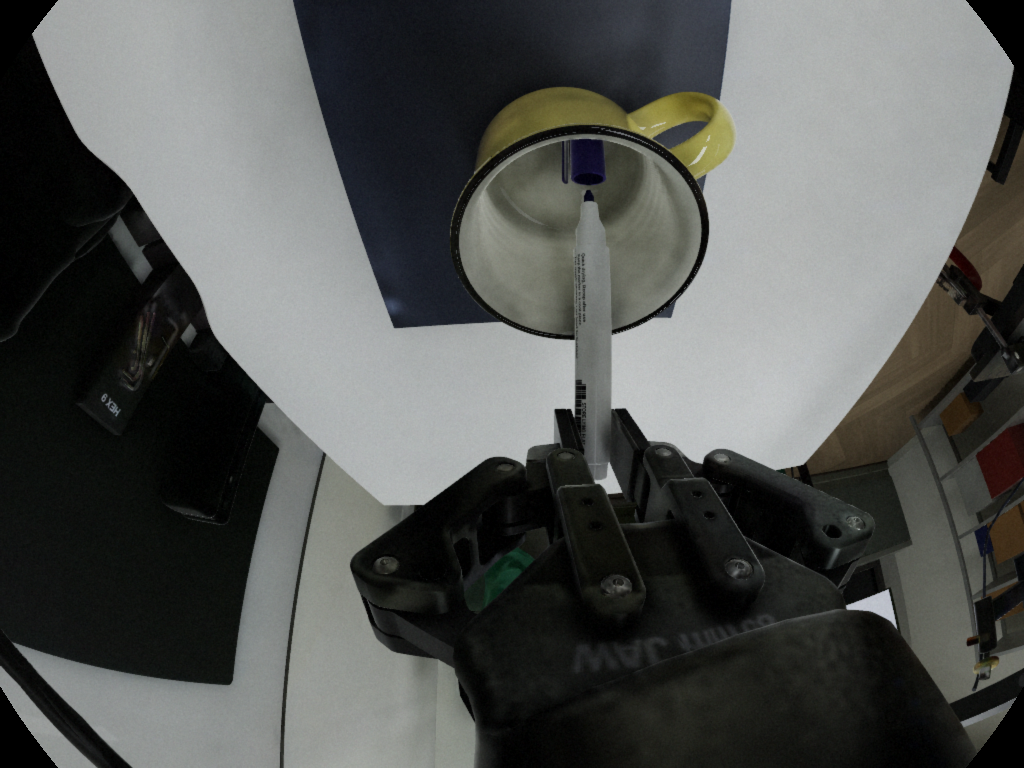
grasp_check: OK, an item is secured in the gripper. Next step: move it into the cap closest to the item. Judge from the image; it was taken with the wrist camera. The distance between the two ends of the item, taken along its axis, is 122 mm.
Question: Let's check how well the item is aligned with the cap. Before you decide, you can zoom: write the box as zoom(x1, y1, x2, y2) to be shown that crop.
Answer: zoom(540, 130, 640, 230)
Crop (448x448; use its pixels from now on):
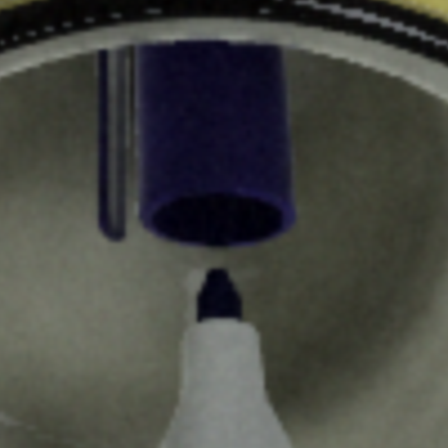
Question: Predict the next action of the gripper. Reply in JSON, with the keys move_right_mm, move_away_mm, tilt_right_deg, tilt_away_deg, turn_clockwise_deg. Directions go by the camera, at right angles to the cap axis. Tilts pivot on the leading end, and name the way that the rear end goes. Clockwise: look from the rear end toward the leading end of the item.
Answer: {"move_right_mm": 0.3, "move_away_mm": 1.9, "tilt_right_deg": -1, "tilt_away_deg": 6, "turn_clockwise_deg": 0}
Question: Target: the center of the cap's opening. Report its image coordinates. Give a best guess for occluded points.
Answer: (217, 220)
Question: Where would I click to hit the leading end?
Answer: (216, 268)
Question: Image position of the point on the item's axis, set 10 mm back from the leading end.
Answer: (221, 358)
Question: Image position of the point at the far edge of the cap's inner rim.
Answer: (218, 244)
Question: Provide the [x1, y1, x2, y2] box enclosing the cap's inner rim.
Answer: [151, 193, 284, 244]
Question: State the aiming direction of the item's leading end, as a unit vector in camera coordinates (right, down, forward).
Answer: [0.01, -1.00, 0.02]
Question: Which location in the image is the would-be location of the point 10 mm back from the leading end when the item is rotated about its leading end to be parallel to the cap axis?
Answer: (219, 362)
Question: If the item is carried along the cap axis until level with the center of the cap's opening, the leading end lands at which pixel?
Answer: (214, 212)
